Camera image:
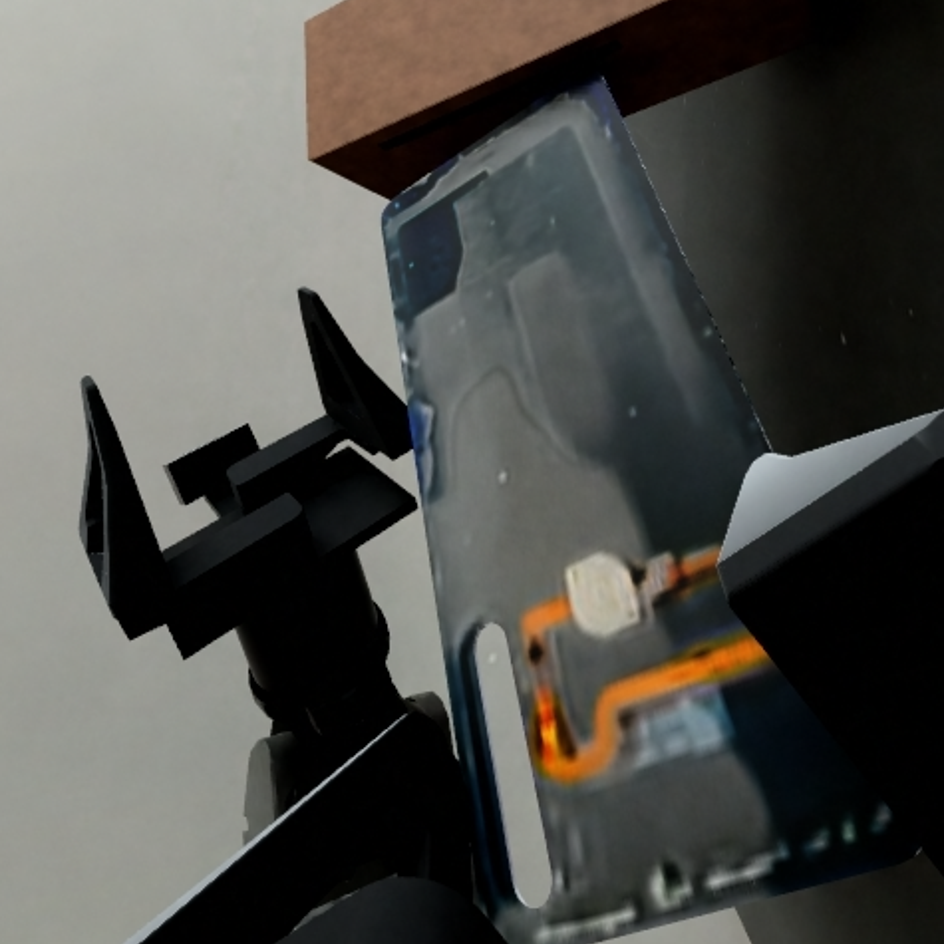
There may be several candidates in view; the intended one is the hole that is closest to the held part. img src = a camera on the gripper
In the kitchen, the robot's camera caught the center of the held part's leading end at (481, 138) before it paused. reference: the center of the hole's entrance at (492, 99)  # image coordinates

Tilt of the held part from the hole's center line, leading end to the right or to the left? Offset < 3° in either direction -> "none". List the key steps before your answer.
Leading end at (481, 138)
50 mm back along its center line: (525, 285)
If it were straight, that would be at (504, 319)
The difference has a component of 25.3 px to the right
At about 4.34 px/mm, that's 25.3 / 4.34 = 5.8 mm
Its tail end leans asin(5.8 / 50) = 7° that way, so its leading end points to the left
Answer: Left
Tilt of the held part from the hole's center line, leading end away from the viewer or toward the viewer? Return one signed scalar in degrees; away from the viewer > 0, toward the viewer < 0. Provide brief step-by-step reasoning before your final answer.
If it were straight, the held part would be seen about 60° from end-on
It's seen about 43° from end-on
Its tail end leans 60 - 43 = 17° toward the viewer, so its leading end points away from the viewer
Answer: 17
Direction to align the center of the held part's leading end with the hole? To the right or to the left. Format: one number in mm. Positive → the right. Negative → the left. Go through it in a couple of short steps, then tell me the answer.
Leading end at (481, 138), hole at (492, 99)
Gap along the axis ≈ 9.7 mm
Pushed straight in, it lands at (477, 107)
Its miss has a component of 16.6 px to the left
Scale that way ≈ 3.73 px/mm
Offset = 16.6 / 3.73 = 4.5 mm
Answer: 4.5
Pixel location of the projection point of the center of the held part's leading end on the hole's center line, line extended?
(497, 131)
